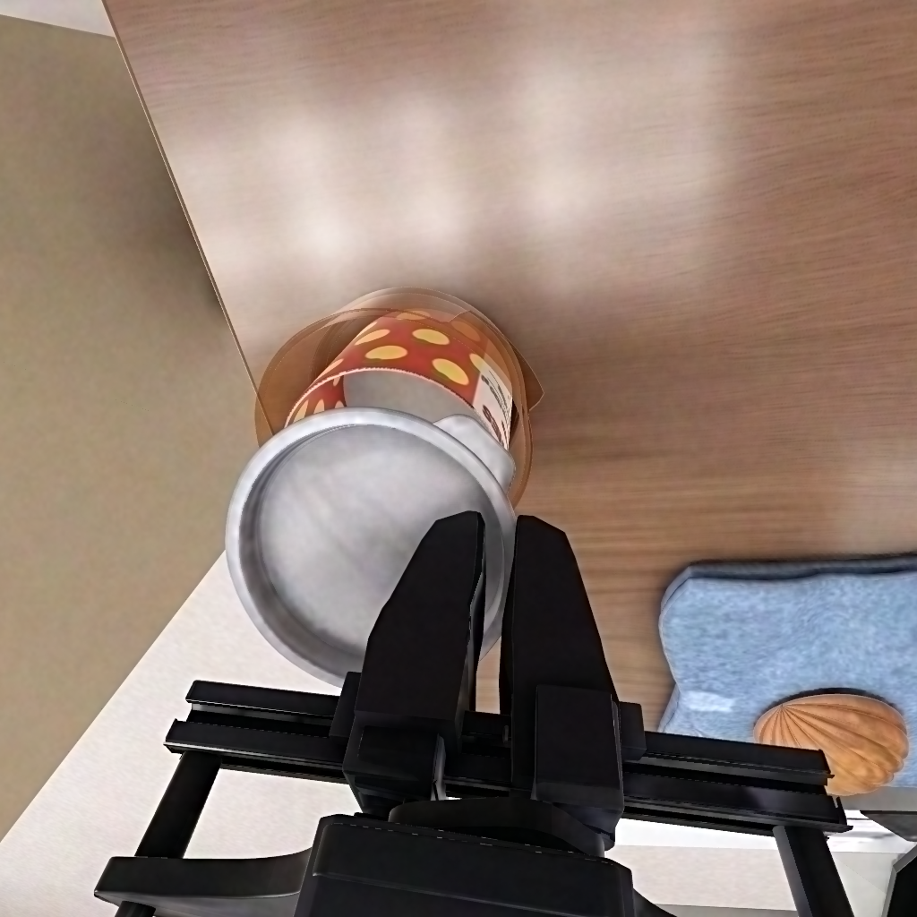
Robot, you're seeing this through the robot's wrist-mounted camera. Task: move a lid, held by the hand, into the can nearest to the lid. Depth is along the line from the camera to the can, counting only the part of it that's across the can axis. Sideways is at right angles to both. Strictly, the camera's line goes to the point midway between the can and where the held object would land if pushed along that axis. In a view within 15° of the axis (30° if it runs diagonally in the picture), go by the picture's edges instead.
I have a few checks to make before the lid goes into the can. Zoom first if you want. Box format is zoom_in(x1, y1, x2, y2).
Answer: zoom_in(130, 310, 630, 810)
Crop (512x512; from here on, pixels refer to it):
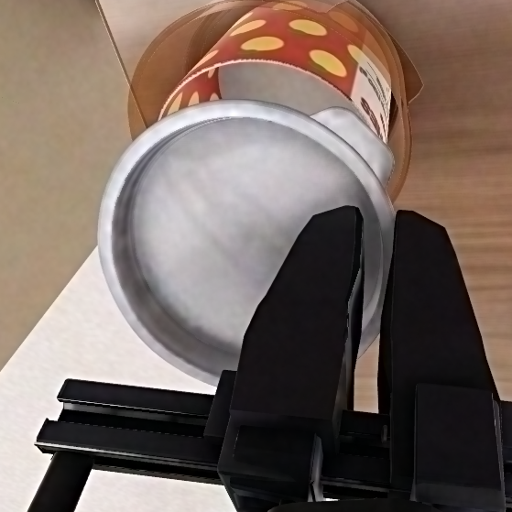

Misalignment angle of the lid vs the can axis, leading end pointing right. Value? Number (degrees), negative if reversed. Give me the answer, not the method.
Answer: 7

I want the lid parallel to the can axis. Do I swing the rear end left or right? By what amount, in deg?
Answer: right, 7°

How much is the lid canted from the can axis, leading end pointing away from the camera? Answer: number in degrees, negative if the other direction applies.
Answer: 17

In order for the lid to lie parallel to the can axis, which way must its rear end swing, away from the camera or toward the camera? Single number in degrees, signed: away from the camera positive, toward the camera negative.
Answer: 17

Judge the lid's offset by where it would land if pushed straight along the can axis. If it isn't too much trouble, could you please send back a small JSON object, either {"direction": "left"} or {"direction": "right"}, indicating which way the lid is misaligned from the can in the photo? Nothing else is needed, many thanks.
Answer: {"direction": "right"}

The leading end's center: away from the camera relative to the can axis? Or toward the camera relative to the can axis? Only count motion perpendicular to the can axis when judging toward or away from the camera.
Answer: away

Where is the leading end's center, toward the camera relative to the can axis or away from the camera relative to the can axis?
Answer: away

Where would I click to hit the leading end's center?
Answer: (255,241)

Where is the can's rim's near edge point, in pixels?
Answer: (305,72)

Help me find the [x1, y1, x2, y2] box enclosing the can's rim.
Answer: [156, 62, 379, 255]

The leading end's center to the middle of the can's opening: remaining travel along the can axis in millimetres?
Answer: 24 mm

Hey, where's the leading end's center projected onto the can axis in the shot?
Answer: (241,226)

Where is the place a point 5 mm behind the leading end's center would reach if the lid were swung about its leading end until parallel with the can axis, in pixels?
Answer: (250,256)

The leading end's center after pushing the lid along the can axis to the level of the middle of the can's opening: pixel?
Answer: (278,182)

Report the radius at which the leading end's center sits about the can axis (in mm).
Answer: 5 mm
